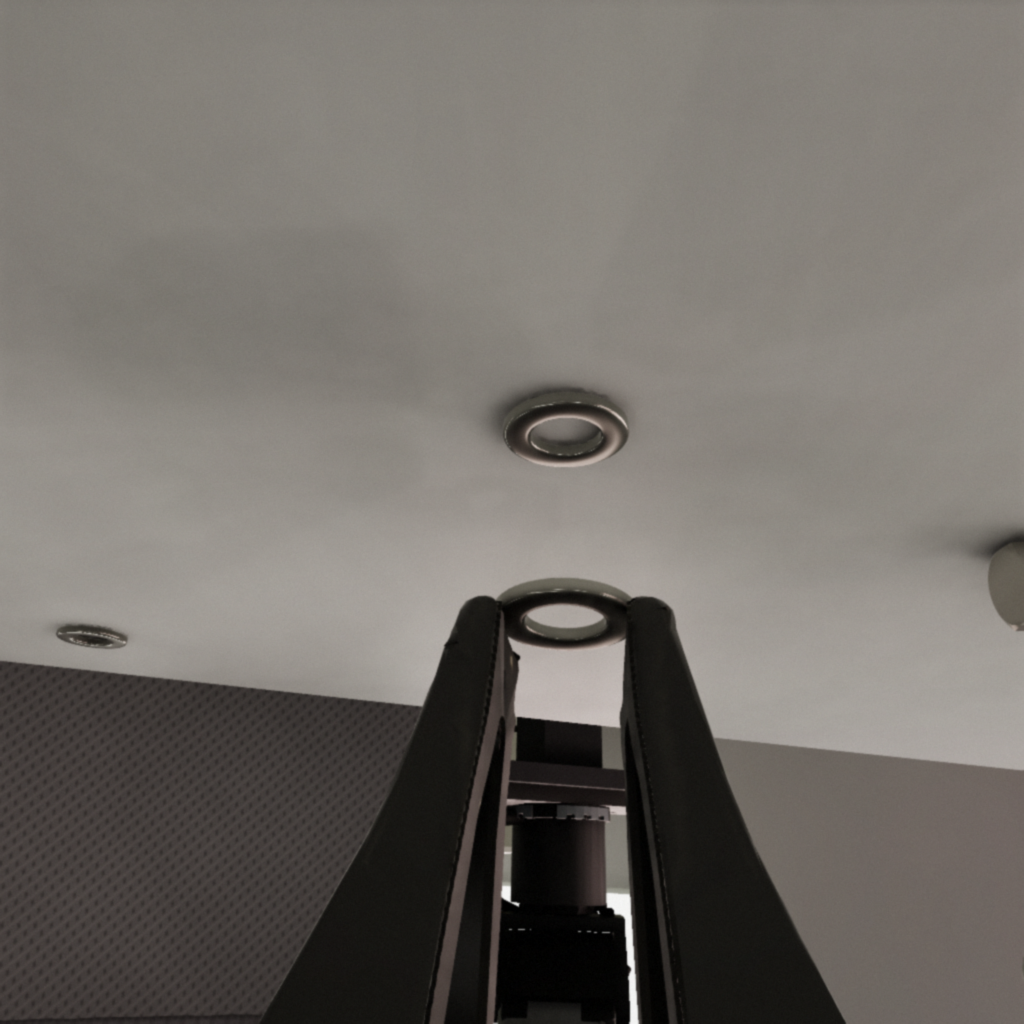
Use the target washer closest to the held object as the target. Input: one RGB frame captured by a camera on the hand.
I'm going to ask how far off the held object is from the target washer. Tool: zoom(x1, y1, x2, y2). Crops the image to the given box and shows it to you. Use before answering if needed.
zoom(370, 260, 820, 710)
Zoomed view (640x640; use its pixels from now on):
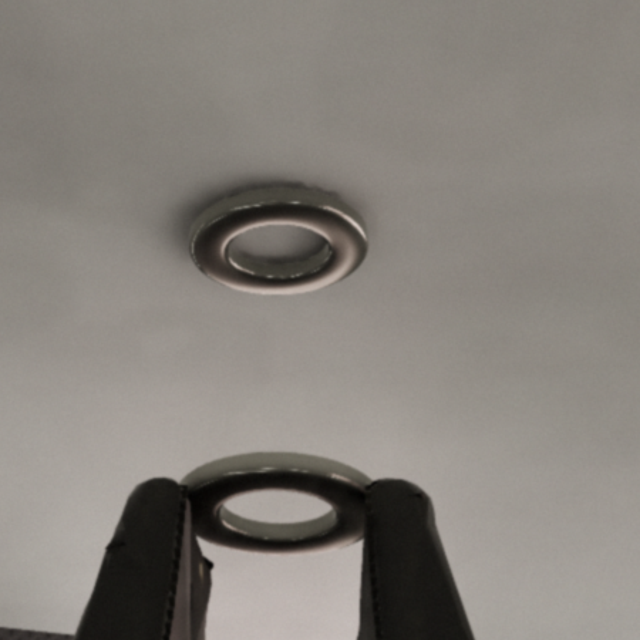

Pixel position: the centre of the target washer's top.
[278, 253]

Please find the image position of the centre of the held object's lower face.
[278, 498]

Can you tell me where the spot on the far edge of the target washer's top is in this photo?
[278, 297]

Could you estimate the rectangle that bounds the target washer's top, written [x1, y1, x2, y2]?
[188, 203, 369, 296]

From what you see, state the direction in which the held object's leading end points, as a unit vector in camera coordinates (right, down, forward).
[0.05, -0.84, 0.54]

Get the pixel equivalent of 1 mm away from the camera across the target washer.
4.8

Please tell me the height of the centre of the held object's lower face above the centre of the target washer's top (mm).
29 mm

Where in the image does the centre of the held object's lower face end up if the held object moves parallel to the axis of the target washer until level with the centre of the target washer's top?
[275, 240]

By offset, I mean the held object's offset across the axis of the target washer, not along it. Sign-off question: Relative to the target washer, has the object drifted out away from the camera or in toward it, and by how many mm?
In toward the camera, 3 mm

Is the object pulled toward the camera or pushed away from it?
pulled

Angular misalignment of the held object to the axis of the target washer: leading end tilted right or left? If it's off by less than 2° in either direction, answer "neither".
neither

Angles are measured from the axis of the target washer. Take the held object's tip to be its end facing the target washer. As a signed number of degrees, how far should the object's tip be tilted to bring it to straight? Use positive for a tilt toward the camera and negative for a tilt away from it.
+7°

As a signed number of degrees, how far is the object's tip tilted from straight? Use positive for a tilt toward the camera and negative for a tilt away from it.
-7°
